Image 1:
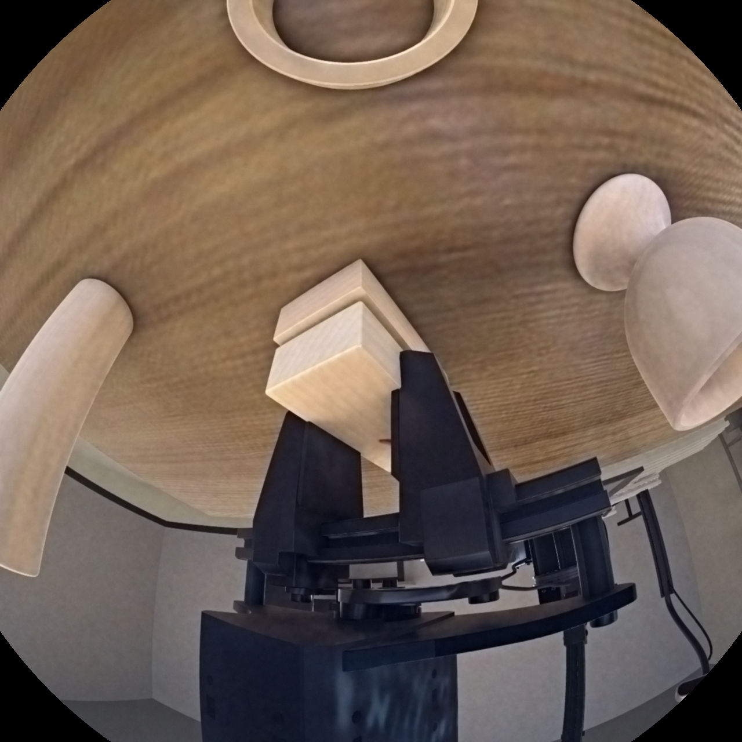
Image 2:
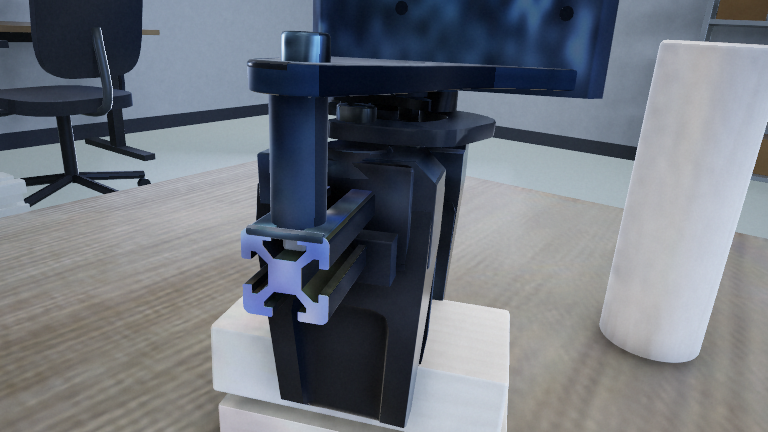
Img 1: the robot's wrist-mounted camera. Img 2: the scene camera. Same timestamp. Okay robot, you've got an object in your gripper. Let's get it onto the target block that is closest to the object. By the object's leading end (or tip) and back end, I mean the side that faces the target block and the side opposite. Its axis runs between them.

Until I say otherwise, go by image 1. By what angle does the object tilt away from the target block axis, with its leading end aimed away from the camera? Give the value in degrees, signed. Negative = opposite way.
-0.1

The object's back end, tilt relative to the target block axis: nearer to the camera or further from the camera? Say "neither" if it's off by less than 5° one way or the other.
neither

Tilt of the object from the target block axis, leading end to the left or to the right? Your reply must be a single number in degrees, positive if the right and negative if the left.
1.4

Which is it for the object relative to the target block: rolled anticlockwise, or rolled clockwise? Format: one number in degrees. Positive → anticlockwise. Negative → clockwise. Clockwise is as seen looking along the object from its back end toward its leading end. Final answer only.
0.3

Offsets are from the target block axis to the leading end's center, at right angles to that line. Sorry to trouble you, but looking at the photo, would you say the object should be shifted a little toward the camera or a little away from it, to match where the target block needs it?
toward

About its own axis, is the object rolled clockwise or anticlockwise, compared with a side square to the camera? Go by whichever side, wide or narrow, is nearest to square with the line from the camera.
Anticlockwise
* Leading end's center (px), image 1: (377, 385)
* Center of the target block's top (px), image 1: (376, 377)
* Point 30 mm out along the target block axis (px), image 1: (381, 467)
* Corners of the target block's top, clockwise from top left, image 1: (271, 340), (361, 286), (455, 404), (384, 430)
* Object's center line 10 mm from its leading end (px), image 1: (378, 412)
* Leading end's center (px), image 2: (364, 378)
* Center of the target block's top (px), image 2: (371, 389)
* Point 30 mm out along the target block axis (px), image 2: (378, 267)
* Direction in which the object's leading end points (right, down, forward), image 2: [-0.07, 0.95, 0.32]
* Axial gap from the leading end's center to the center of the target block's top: 1.9 mm
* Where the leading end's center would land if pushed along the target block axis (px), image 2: (364, 385)
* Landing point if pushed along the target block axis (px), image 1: (377, 380)
